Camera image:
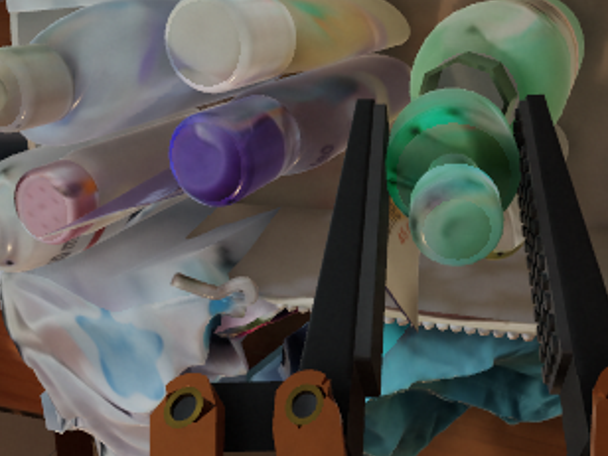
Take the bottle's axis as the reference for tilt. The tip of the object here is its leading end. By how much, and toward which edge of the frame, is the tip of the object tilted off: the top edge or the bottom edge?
7° toward the top edge
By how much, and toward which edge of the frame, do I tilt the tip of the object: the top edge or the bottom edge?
7° toward the bottom edge
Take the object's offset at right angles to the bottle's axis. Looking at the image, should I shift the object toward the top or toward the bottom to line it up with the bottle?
Shift it toward the top of the image.
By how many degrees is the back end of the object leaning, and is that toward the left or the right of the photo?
17°, toward the right.
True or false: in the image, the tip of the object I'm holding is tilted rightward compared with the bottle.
False
